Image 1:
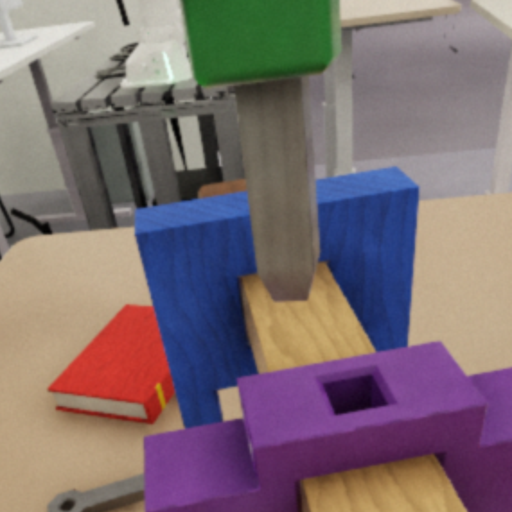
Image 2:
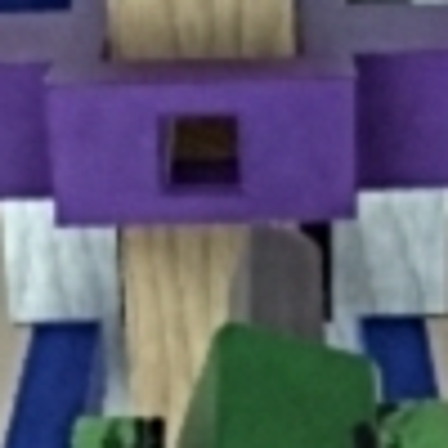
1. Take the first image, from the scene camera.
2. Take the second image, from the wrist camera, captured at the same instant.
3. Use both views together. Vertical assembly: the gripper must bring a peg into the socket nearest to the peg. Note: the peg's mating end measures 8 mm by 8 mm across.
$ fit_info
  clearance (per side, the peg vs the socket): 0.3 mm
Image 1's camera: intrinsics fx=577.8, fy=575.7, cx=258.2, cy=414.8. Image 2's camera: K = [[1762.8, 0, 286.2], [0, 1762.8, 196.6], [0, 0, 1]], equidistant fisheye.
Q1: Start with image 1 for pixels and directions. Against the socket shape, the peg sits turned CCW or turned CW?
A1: CW
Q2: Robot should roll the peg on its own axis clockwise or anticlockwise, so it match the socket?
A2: anticlockwise
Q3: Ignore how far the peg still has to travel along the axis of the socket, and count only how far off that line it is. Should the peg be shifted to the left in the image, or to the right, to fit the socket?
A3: It should be shifted to the right.
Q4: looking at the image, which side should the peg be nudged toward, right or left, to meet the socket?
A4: right
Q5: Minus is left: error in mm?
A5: -9 mm
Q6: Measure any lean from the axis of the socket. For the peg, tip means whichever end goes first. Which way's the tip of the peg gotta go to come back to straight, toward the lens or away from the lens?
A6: Away
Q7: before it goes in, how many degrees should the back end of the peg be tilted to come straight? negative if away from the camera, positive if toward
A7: +7.1°
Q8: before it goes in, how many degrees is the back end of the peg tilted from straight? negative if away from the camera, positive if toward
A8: -7.1°
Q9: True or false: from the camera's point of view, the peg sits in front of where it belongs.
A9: False
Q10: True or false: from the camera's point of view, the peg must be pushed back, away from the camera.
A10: False
